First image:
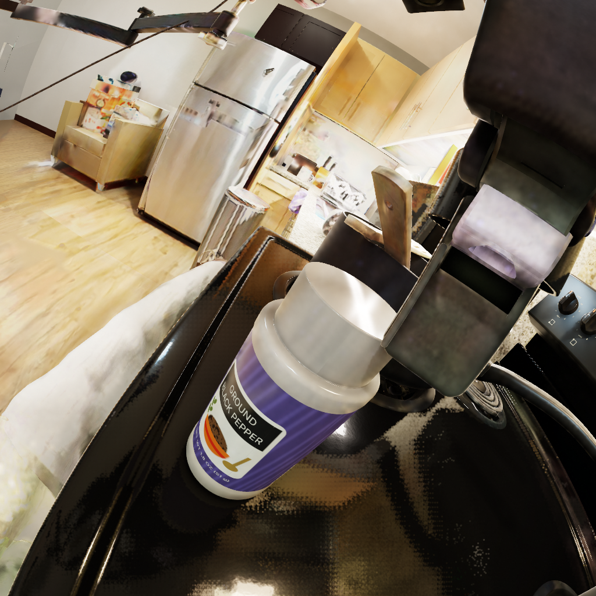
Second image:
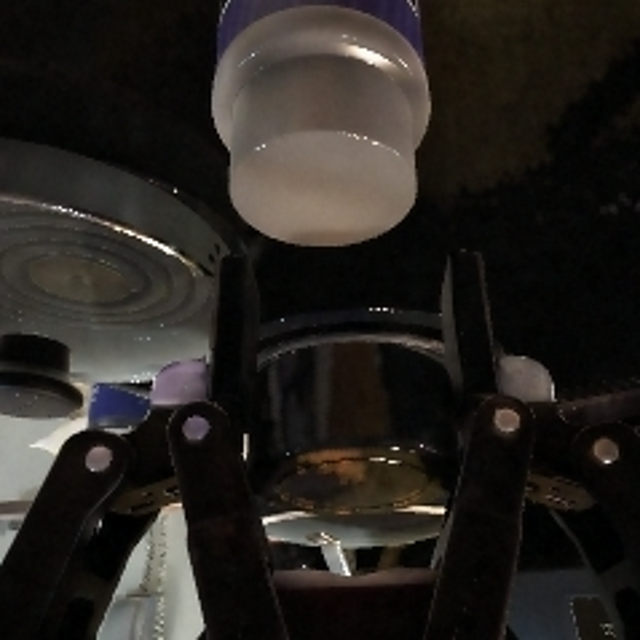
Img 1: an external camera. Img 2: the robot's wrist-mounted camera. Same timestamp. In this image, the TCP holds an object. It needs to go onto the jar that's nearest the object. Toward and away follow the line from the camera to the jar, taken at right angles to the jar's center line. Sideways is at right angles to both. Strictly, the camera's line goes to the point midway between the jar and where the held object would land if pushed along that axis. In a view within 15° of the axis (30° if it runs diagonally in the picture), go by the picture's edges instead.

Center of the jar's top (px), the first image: (359, 299)
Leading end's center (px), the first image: (492, 253)
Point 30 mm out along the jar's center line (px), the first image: (417, 218)
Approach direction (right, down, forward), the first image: [-0.50, 0.76, 0.41]
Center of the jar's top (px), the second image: (323, 197)
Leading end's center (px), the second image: (350, 393)
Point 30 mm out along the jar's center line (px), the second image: (325, 327)
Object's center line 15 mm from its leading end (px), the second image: (353, 456)
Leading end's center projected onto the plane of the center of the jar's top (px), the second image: (346, 255)
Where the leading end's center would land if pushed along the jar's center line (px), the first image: (418, 346)
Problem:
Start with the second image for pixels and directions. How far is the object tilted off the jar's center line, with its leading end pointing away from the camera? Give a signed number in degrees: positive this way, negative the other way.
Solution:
7.6
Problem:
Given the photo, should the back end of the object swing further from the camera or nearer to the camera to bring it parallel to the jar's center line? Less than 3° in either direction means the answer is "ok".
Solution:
Further
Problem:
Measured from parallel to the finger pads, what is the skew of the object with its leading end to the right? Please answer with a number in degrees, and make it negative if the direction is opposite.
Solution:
-1.0
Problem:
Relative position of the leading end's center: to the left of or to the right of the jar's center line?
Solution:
Right
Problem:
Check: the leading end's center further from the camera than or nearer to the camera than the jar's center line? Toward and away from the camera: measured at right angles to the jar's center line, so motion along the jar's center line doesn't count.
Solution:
Further
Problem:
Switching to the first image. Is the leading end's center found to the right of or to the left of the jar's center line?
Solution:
Right
